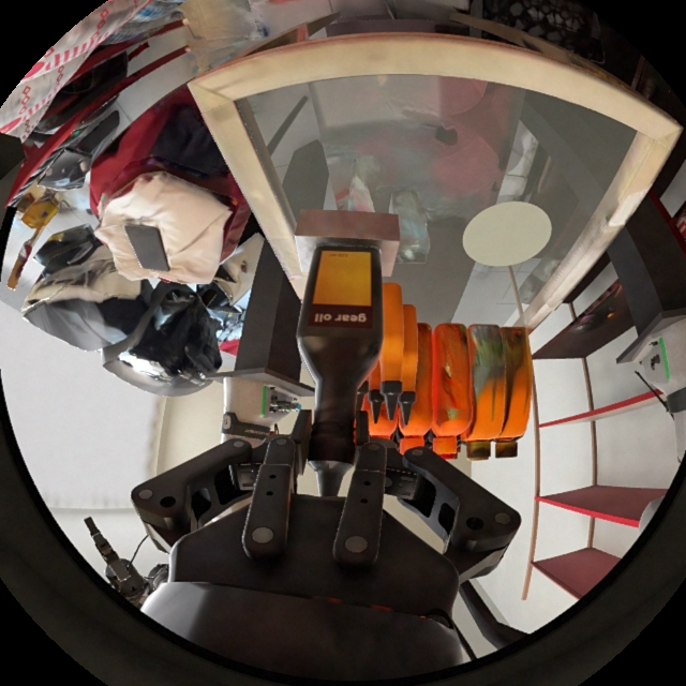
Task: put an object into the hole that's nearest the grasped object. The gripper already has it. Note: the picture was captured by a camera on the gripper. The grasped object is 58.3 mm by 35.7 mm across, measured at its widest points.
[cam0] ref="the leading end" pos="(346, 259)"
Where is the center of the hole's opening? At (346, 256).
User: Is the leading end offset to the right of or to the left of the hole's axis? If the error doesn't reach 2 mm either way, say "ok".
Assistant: ok
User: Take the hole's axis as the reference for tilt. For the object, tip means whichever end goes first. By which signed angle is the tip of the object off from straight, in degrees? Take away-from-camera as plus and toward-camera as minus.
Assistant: +12.7°
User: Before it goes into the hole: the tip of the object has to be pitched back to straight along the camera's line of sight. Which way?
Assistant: Toward the lens
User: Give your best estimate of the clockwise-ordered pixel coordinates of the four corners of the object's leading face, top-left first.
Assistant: (314, 244), (379, 246), (377, 274), (317, 272)
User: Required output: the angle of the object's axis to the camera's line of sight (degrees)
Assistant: 38.8
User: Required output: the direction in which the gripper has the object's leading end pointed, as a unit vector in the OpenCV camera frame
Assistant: [0.06, -0.82, 0.57]
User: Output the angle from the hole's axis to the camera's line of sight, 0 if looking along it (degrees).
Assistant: 50.9
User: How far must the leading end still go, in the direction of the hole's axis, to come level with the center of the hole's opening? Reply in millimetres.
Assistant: 4 mm
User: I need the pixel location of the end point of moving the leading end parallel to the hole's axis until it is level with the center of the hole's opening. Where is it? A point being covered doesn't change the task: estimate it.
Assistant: (347, 256)
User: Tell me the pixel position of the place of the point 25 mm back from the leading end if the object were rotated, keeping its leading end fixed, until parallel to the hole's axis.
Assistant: (345, 283)
